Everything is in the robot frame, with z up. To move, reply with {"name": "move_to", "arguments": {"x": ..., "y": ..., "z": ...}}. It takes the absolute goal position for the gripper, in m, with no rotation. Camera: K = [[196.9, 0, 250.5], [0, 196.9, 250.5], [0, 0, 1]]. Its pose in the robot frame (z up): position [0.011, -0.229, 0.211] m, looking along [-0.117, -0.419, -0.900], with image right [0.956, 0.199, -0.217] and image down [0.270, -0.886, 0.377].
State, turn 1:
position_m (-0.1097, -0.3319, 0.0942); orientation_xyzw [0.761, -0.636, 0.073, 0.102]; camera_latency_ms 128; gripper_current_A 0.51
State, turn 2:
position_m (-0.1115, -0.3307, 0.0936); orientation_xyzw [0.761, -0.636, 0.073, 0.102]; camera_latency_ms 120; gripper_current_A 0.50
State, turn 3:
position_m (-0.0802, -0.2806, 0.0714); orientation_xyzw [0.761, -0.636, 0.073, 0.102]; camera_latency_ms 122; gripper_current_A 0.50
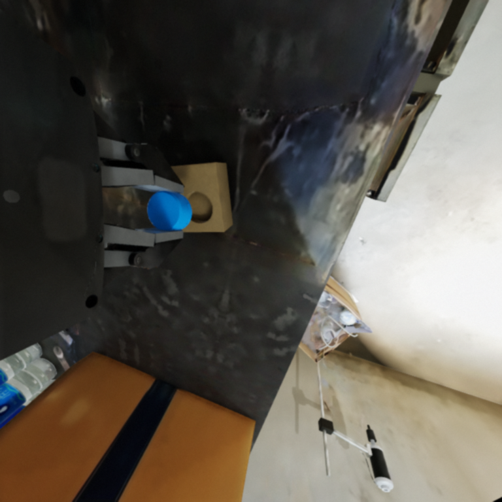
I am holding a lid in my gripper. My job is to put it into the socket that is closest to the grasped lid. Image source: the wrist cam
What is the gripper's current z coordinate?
0.0714
